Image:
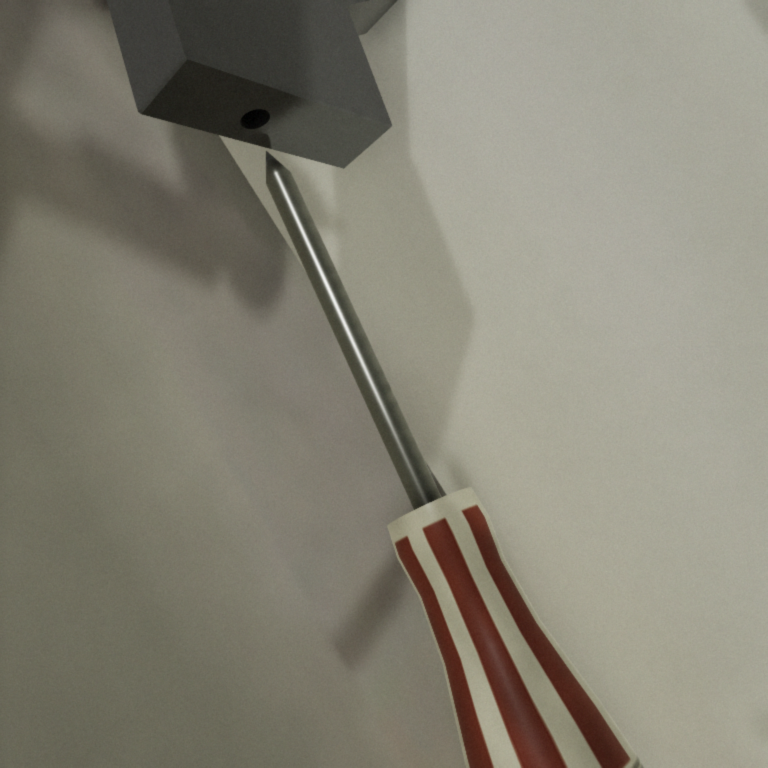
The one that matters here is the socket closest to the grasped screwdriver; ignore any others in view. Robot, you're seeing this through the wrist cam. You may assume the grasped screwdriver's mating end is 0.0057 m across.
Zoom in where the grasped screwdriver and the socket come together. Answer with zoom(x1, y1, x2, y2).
zoom(180, 40, 400, 260)
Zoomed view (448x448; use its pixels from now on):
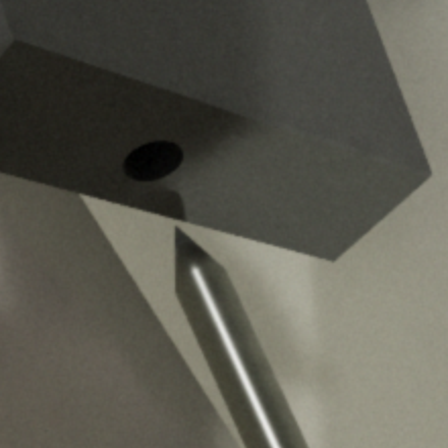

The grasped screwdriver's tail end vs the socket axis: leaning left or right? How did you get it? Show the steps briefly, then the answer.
Leading end at [174, 223]
20 mm back along its center line: [252, 395]
If it were straight, that would be at [230, 395]
The difference has a component of 20.7 px right
At about 10.34 px/mm, that's 20.7 / 10.34 = 2.0 mm
Its tail end leans asin(2.0 / 20) = 6° that way, so its leading end points left
So: right

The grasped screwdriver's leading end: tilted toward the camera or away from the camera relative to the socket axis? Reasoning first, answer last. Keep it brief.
If it were straight, the grasped screwdriver would be seen about 57° from end-on
It's seen about 61° from end-on
Its tail end leans 61 - 57 = 4° away from the camera, so its leading end points toward the camera
So: toward

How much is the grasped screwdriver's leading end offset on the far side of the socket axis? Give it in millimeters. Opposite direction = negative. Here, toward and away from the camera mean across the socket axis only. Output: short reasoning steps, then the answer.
Leading end at [174, 223], socket at [153, 161]
Gap along the axis ≈ 7.5 mm
Pushed straight in, it lands at [154, 162]
Its miss has a component of 1.3 px away from the camera
Scale that way ≈ 5.99 px/mm
Offset = 1.3 / 5.99 = 0.2 mm
So: 0.2
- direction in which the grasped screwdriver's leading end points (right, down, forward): [-0.41, -0.89, 0.22]
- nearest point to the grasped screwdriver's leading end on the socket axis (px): [173, 223]
